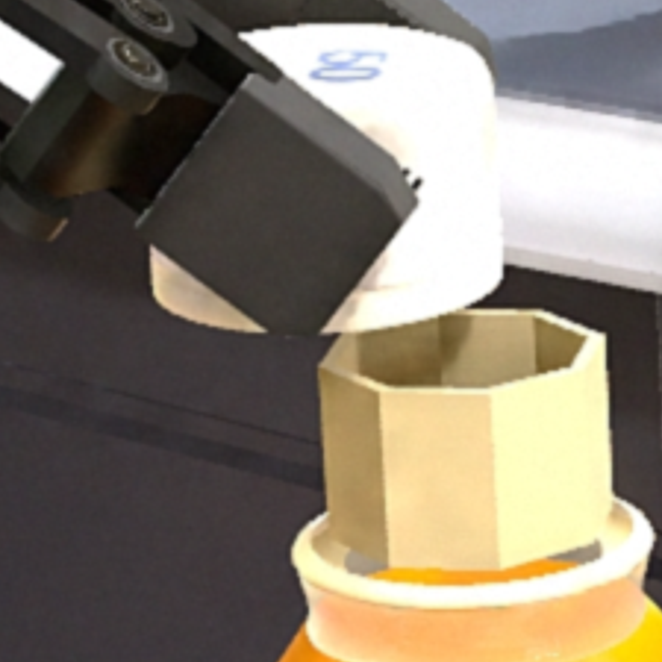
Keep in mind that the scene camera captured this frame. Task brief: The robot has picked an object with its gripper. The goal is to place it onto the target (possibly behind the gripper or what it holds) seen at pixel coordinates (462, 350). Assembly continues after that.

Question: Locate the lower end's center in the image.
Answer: [328, 281]

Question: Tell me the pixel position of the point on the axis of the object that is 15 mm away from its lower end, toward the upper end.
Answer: [319, 125]

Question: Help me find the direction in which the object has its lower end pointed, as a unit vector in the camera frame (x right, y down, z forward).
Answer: [0.05, 0.95, 0.31]

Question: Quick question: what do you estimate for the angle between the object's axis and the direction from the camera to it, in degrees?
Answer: 72.2

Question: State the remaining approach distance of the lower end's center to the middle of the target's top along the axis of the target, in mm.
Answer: 5.6 mm

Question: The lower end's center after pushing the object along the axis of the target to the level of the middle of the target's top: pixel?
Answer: [331, 338]

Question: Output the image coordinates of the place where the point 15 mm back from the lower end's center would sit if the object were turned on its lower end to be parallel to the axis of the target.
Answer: [318, 124]

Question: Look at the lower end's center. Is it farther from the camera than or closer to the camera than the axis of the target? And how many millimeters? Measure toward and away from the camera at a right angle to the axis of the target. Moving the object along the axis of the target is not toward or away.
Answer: 5.9 mm farther

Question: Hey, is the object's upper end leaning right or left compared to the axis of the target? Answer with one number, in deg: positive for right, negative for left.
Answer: 0.3

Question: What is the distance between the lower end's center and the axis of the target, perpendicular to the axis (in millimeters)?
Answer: 13.3
